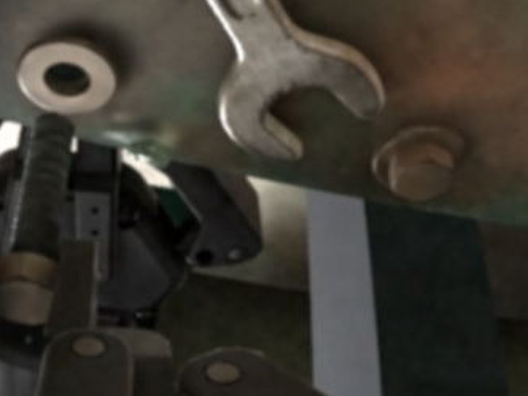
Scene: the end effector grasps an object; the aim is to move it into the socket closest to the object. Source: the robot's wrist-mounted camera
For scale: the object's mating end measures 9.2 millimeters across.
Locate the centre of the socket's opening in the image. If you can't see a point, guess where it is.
x=67, y=79
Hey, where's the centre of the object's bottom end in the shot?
x=54, y=125
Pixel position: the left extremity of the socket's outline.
x=43, y=74
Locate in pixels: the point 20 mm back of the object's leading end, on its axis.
x=42, y=194
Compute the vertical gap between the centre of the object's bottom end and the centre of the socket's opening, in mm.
14
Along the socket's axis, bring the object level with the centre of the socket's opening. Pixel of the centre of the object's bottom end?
x=64, y=79
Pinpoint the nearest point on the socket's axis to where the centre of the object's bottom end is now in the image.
x=57, y=125
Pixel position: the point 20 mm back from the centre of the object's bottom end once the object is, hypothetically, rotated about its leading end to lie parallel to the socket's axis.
x=38, y=196
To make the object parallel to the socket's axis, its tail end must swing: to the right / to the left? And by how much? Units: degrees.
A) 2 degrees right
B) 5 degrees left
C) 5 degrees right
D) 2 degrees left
D
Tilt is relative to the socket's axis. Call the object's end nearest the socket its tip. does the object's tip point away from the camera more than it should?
yes
